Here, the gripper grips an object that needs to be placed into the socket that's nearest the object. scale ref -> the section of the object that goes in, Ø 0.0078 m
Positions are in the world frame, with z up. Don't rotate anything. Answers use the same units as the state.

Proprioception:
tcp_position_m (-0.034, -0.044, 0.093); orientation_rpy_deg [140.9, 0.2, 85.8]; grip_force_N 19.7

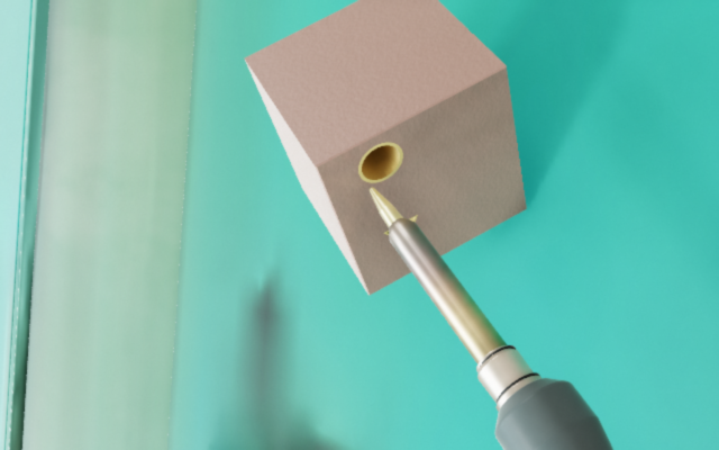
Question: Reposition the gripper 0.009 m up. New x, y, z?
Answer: (-0.034, -0.044, 0.102)
